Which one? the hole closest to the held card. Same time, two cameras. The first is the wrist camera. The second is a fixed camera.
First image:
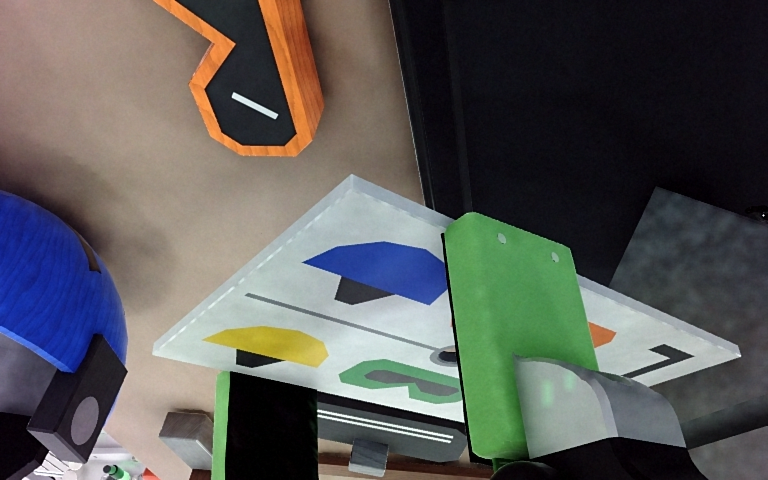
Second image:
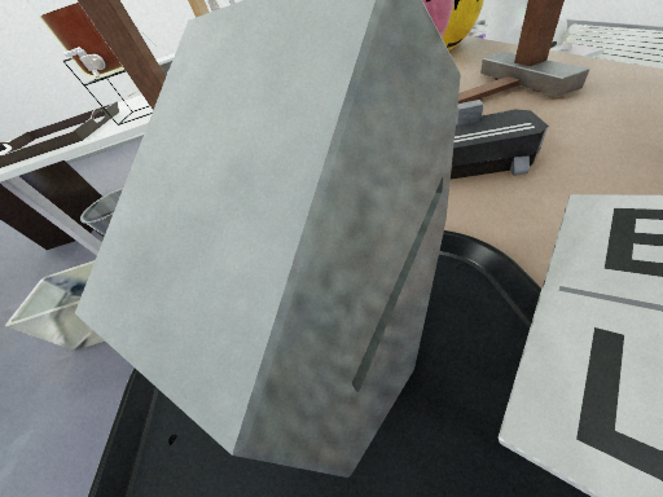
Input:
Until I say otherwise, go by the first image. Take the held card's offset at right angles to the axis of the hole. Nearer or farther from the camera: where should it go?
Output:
nearer

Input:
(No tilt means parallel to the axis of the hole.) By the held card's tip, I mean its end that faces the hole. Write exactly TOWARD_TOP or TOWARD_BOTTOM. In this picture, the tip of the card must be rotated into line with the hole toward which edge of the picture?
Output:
TOWARD_BOTTOM

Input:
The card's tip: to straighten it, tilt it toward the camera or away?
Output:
Toward, by 14°.
